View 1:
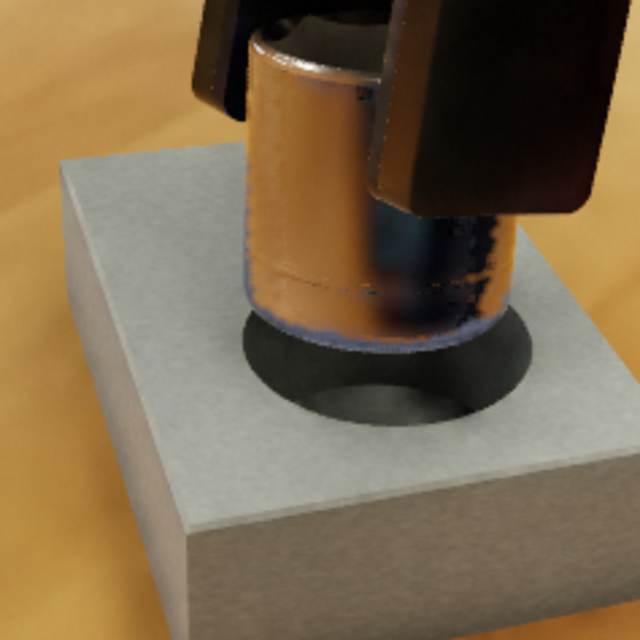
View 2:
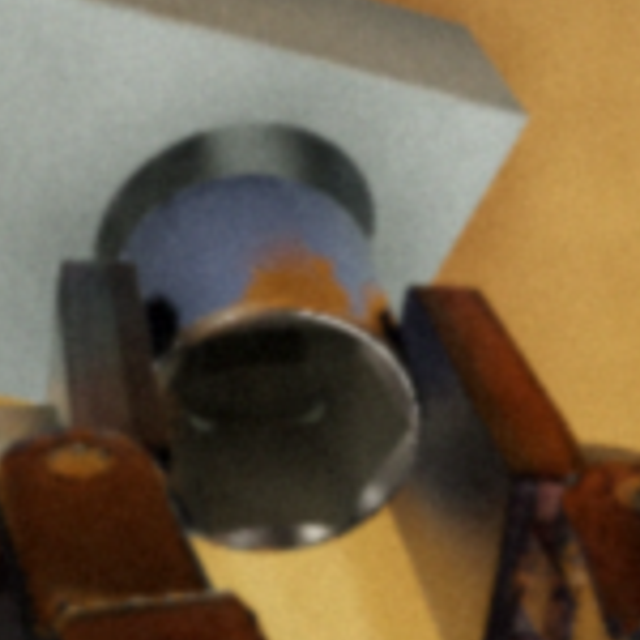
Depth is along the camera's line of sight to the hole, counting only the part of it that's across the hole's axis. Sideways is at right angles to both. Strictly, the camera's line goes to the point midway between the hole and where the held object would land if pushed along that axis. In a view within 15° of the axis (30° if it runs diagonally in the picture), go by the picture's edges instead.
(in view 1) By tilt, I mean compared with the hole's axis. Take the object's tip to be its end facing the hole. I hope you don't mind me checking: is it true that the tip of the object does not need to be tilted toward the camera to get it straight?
Yes

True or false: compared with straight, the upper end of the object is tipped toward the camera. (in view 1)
False

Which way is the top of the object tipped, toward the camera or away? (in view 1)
away

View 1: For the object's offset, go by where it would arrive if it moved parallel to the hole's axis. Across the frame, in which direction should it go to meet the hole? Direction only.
right

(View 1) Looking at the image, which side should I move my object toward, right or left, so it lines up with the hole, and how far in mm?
Right, 1.4 mm

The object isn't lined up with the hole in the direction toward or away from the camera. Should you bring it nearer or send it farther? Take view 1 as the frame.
Farther

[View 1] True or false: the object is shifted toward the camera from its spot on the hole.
True

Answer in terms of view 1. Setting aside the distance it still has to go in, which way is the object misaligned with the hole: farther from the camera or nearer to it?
Nearer
